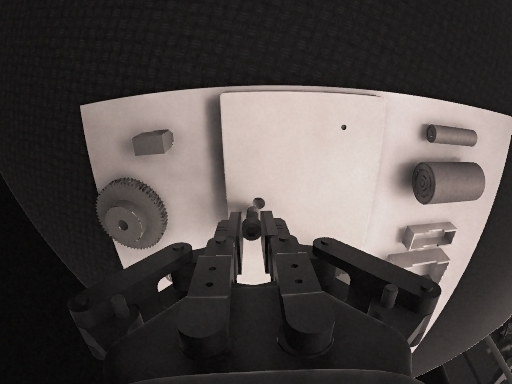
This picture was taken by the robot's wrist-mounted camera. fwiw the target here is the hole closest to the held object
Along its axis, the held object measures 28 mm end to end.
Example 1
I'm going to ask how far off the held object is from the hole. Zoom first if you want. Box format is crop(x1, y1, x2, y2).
crop(210, 170, 310, 270)
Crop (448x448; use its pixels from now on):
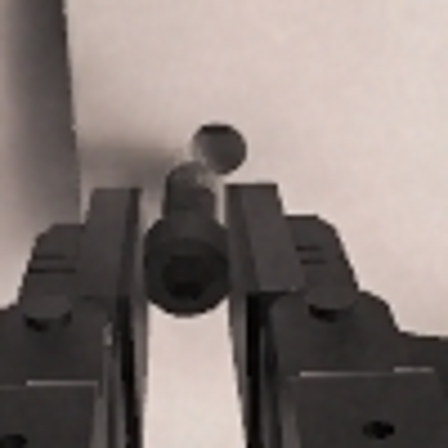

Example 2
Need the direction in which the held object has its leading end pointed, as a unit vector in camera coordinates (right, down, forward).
[0.01, -0.37, 0.93]

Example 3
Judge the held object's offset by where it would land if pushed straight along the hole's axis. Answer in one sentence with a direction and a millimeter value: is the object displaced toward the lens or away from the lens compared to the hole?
It is displaced 4 mm away from the lens.

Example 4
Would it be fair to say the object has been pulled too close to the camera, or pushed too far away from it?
pushed

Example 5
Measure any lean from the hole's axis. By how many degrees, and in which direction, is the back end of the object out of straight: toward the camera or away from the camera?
4°, toward the camera

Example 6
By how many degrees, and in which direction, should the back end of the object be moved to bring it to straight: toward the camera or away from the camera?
4°, away from the camera

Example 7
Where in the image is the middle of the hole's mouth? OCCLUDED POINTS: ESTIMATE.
(216, 150)

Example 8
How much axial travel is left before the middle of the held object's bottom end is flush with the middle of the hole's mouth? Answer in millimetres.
3 mm

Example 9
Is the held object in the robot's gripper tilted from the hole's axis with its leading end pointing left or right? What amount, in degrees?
1° right

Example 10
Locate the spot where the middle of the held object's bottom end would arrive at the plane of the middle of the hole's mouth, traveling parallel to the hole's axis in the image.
(192, 173)

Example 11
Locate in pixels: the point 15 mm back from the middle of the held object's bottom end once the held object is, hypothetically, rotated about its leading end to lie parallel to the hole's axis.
(190, 238)

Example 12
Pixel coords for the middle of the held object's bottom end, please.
(191, 185)
